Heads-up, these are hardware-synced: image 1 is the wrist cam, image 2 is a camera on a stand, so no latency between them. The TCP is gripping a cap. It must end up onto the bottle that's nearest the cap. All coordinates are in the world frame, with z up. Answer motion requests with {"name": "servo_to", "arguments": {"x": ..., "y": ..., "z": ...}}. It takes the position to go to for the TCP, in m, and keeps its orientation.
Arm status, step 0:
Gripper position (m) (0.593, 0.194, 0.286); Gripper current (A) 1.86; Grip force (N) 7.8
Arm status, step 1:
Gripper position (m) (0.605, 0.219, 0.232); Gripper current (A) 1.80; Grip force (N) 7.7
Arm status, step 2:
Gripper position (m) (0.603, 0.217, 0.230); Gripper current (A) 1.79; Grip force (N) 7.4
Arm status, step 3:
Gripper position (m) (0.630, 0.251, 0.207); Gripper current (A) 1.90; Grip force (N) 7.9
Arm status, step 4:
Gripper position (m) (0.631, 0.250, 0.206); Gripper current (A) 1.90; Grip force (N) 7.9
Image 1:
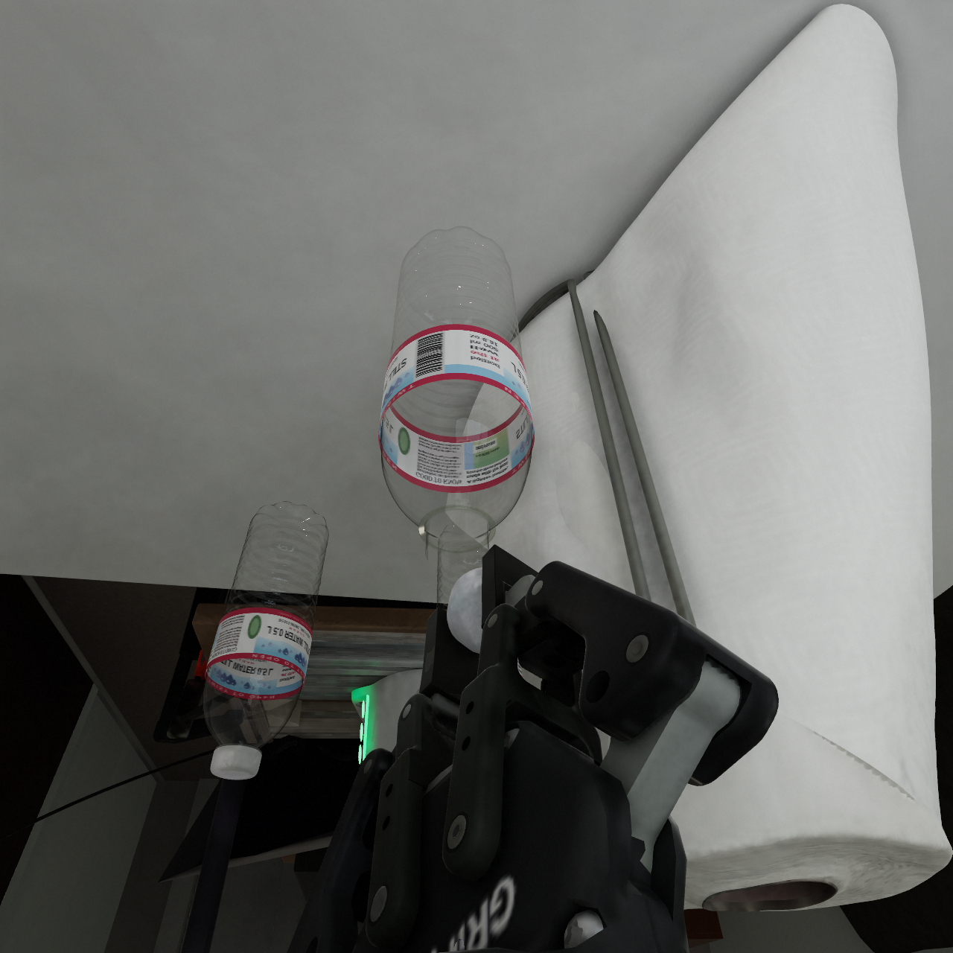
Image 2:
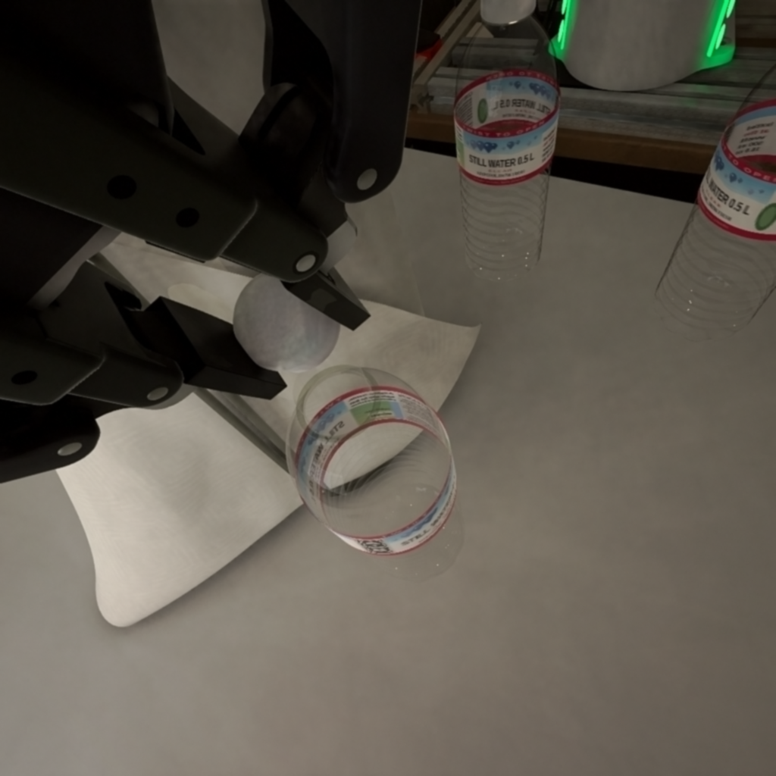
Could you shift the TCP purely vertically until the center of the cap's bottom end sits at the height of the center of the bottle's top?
{"name": "servo_to", "arguments": {"x": 0.631, "y": 0.250, "z": 0.192}}
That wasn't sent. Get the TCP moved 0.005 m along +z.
{"name": "servo_to", "arguments": {"x": 0.631, "y": 0.250, "z": 0.211}}
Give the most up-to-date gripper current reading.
1.90 A
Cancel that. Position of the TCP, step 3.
(0.630, 0.251, 0.207)
